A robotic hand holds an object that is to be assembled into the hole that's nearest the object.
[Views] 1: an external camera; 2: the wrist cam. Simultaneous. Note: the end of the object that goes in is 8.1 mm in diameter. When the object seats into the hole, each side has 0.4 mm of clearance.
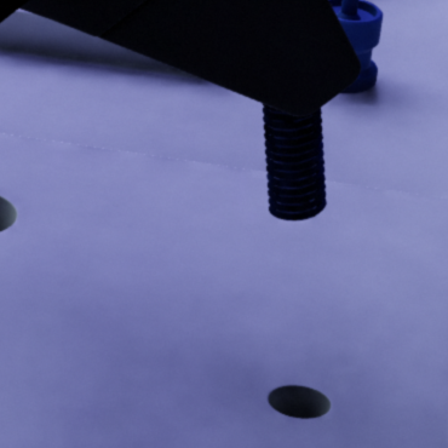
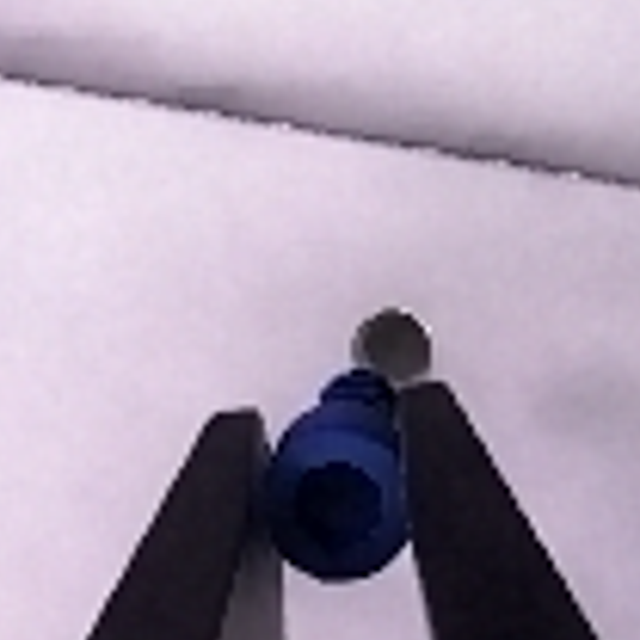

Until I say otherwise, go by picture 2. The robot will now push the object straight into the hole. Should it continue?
No. Tilt the object's tail end 10.1° toward the top of the picture, pivoting on its leading end. Move the object 0.9 mm to the right and 4.0 mm toward the top of the picture. Then slide it straight in.
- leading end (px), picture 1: (297, 207)
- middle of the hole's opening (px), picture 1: (299, 401)
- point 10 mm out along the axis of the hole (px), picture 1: (307, 342)
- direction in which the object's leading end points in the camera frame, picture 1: [0.08, 0.85, 0.51]
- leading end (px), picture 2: (359, 409)
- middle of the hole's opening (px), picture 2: (391, 349)
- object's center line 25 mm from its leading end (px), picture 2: (340, 492)
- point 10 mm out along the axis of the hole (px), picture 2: (385, 354)
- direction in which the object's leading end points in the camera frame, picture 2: [0.04, 0.02, 1.00]
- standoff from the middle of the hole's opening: 31.0 mm
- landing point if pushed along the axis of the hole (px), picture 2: (383, 385)
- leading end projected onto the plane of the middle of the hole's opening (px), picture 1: (271, 396)

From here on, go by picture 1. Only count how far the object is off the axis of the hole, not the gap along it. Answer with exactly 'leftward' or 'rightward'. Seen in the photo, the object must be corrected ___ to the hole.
rightward

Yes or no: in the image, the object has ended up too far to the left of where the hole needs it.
Yes
